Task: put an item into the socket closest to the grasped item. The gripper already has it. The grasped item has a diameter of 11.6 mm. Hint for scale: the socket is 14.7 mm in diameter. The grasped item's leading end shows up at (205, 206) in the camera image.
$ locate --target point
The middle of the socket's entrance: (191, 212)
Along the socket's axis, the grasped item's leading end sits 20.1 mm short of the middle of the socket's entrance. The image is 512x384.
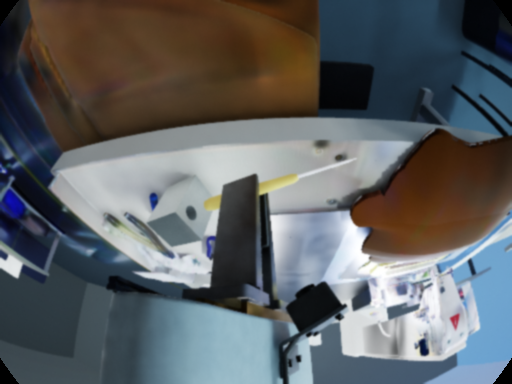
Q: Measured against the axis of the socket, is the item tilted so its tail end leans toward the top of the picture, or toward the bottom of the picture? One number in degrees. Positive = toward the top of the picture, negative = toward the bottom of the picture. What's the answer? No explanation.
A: -1
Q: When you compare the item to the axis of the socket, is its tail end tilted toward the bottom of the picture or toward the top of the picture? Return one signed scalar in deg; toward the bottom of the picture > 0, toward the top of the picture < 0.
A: 1
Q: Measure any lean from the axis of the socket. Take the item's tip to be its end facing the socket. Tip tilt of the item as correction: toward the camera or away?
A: As correction, the tip should be tilted 4° away from the camera.
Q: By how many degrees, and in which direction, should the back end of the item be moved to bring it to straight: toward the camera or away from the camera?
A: 4°, toward the camera
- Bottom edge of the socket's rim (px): (193, 220)
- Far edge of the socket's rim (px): (196, 211)
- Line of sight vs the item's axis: 57°
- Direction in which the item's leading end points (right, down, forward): [-0.90, 0.28, 0.32]
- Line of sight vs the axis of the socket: 49°
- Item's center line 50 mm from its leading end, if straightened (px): (254, 189)
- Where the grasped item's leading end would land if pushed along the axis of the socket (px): (188, 211)
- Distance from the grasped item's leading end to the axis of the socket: 3.5 mm
